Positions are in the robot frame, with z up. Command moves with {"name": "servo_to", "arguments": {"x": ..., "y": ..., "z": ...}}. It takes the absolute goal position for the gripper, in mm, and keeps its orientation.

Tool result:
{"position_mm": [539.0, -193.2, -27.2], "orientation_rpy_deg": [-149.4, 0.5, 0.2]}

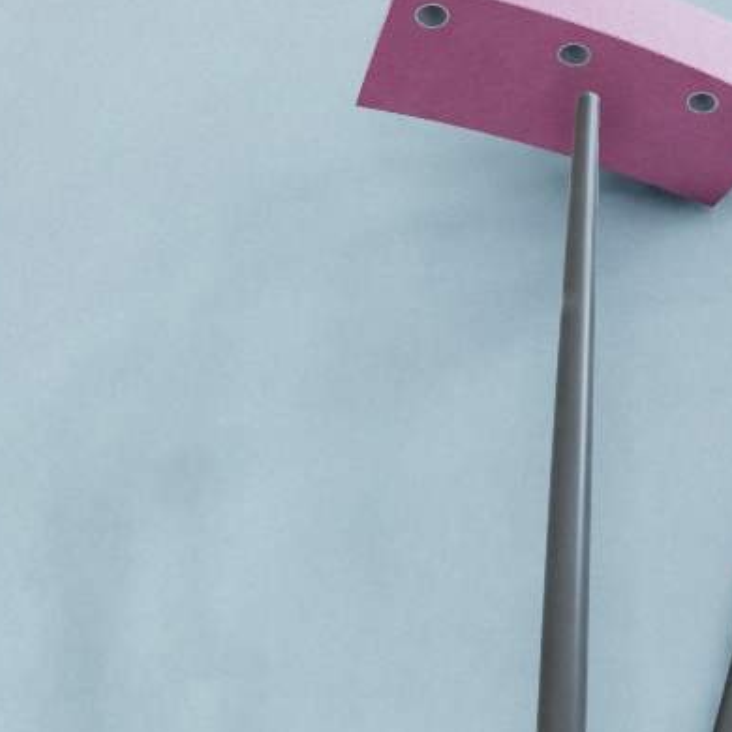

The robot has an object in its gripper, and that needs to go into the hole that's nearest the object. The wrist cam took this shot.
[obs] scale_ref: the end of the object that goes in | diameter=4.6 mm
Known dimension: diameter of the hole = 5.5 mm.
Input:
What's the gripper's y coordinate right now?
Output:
-193.2
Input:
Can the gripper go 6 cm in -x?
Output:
{"name": "servo_to", "arguments": {"x": 479.0, "y": -193.2, "z": -27.2}}
